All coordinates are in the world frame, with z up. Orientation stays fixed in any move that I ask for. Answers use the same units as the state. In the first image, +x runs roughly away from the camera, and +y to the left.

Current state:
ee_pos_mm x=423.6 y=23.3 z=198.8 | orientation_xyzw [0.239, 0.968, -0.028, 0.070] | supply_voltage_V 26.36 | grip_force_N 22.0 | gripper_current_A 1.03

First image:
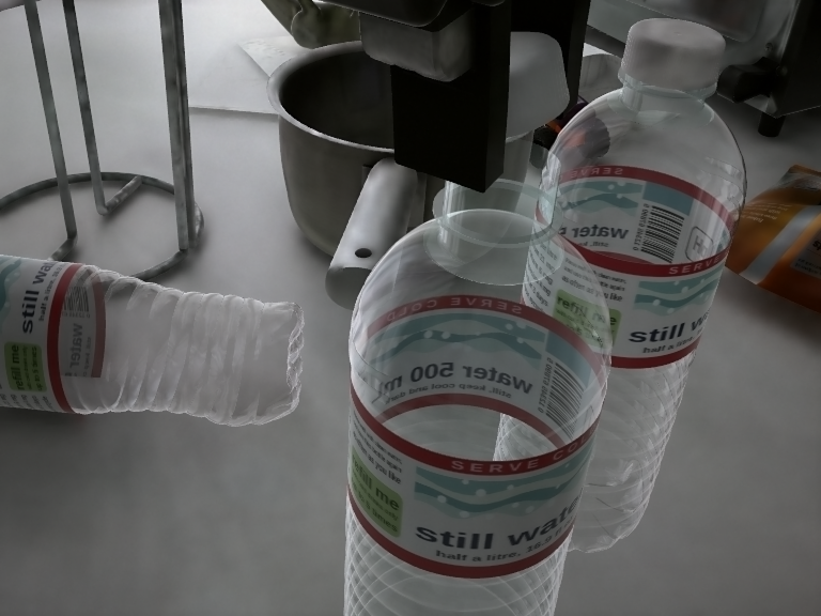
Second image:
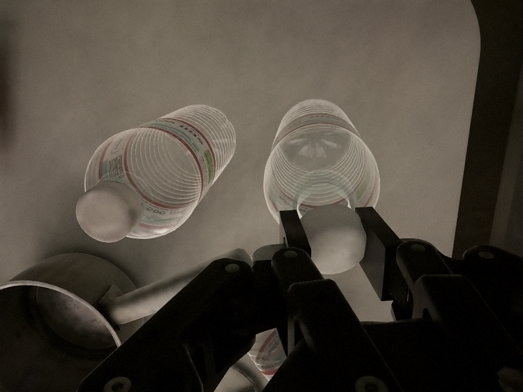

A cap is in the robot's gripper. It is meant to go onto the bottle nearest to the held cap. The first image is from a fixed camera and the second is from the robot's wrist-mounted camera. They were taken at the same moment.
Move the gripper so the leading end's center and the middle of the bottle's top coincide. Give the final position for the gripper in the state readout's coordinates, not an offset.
x=423.6 y=21.2 z=176.2
